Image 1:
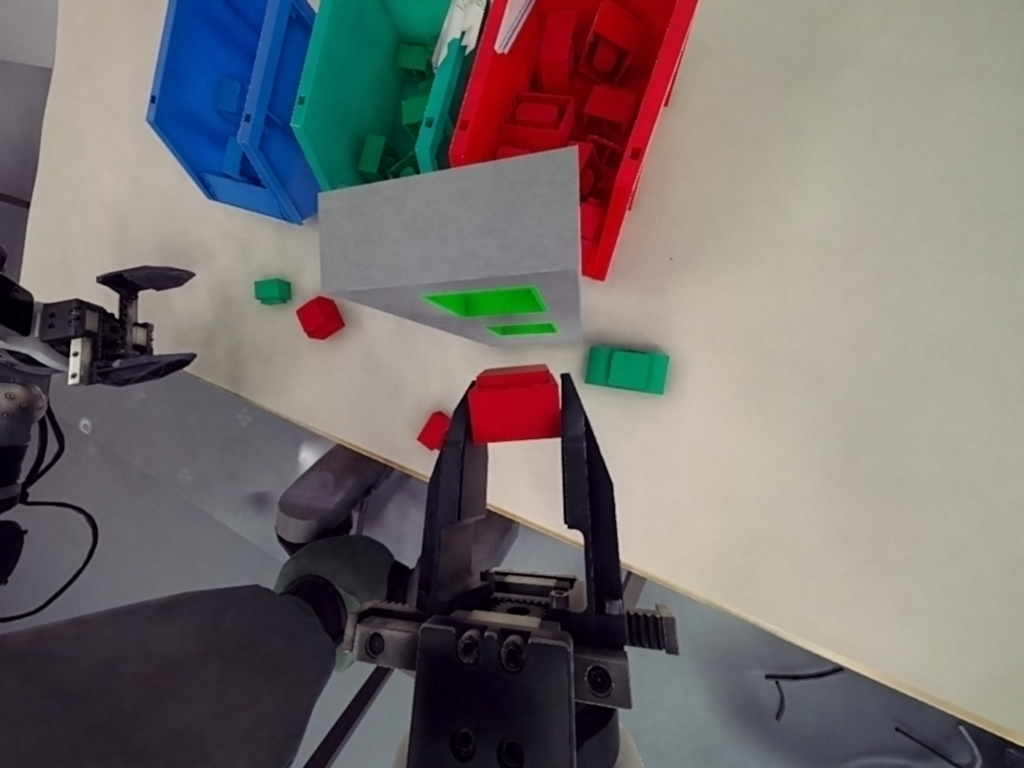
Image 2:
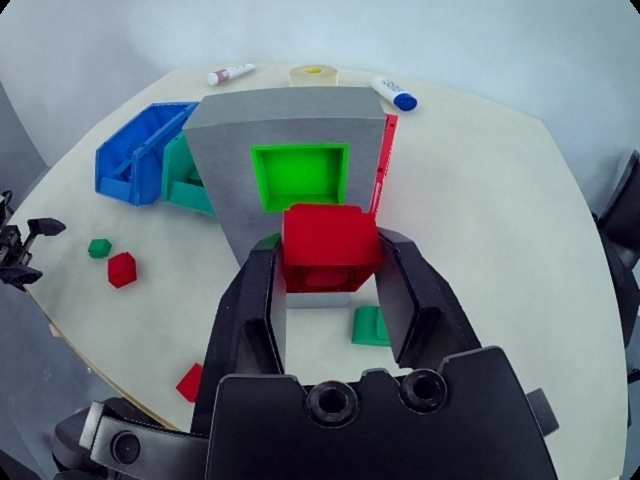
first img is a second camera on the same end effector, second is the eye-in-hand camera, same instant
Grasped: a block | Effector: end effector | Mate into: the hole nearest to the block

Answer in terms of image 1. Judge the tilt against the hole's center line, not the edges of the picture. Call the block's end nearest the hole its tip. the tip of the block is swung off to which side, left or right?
left
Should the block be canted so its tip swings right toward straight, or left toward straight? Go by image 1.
Right
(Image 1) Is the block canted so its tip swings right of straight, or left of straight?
Left
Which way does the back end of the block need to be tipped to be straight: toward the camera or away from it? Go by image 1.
The back end needs to be tipped toward the camera.
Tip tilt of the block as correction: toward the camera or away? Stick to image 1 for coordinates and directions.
As correction, the tip should be tilted 8° away from the camera.
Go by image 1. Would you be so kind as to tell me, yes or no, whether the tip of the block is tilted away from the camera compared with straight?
No
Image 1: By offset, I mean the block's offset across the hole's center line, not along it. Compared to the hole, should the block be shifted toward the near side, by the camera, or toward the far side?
Toward the far side, 3 mm.
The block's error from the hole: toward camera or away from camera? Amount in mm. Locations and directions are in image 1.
Toward camera, 3 mm.
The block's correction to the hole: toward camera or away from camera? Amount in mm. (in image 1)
Away from camera, 3 mm.
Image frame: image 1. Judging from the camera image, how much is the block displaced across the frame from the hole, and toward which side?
8 mm toward the right
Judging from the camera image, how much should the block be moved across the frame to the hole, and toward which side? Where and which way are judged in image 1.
8 mm toward the left
